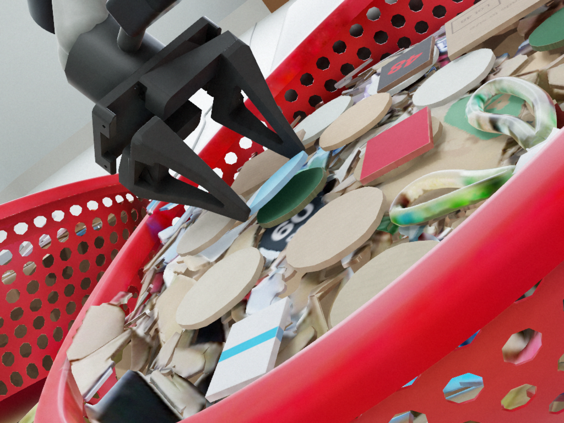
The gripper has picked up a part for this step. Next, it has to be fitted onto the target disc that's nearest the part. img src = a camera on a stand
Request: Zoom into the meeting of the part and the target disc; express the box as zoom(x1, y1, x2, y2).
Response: zoom(200, 120, 360, 280)
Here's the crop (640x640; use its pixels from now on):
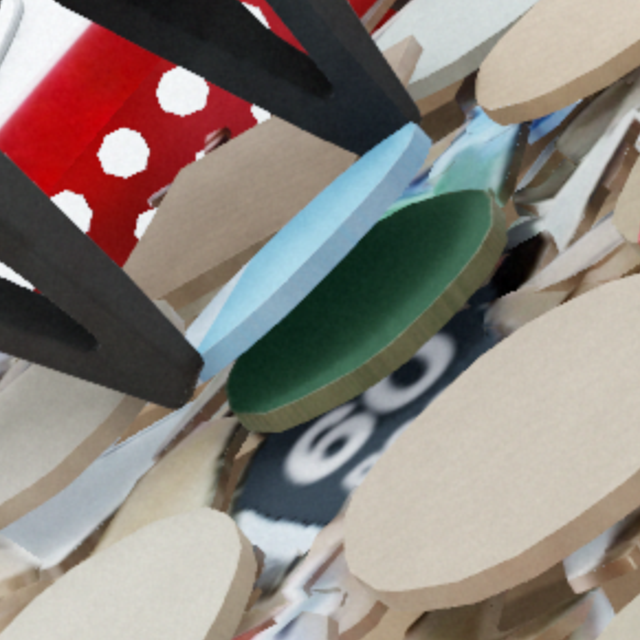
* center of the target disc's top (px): (353, 300)
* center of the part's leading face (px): (302, 266)
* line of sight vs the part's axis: 83°
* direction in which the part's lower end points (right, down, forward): [0.69, 0.71, 0.15]
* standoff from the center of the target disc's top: 6.6 mm
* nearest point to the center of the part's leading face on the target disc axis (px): (327, 268)
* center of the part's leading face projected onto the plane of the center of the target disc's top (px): (328, 298)
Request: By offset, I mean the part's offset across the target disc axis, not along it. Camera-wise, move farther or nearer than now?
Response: Nearer
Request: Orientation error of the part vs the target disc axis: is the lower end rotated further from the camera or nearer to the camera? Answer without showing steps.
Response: nearer
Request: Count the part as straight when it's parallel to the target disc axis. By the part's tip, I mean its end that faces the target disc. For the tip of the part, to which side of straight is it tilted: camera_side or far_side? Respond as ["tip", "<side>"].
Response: ["tip", "camera_side"]
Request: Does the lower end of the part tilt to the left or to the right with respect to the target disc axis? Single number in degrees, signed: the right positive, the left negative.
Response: 6
